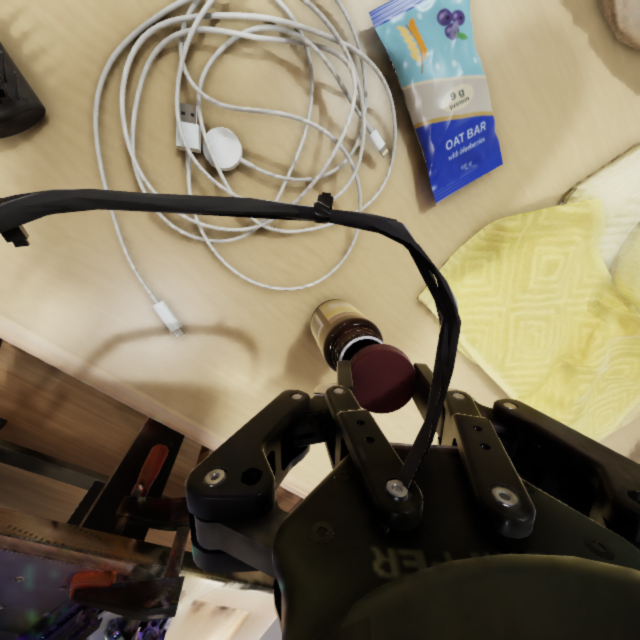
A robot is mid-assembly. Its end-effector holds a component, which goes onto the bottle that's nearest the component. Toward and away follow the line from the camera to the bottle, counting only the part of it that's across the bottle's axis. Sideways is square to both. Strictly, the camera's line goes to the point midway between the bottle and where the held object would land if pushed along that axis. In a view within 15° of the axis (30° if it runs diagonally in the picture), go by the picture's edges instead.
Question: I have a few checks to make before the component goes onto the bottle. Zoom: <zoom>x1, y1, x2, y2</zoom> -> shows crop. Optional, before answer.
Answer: <zoom>320, 310, 430, 420</zoom>
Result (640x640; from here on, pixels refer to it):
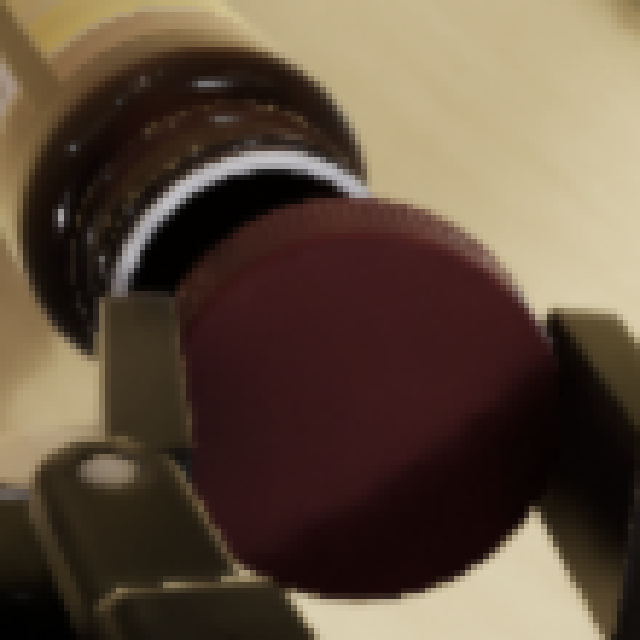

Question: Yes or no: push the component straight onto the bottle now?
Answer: No. Swing the component's tail end 8 degrees right and 12 degrees away from the camera, pivoting on its leading end. Shift the component 1.6 mm left and 3.5 mm toward the camera. Then push it straight on.

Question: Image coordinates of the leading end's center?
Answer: [344, 380]

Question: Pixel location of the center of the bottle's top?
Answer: [257, 295]

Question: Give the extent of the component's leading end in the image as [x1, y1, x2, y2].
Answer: [151, 197, 540, 553]

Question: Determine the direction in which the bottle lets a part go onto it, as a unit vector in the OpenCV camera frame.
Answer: [-0.20, -0.30, 0.93]

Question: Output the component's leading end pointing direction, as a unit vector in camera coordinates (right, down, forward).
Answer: [0.05, -0.23, 0.97]

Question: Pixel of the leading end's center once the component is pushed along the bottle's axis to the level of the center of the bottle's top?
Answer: [284, 306]
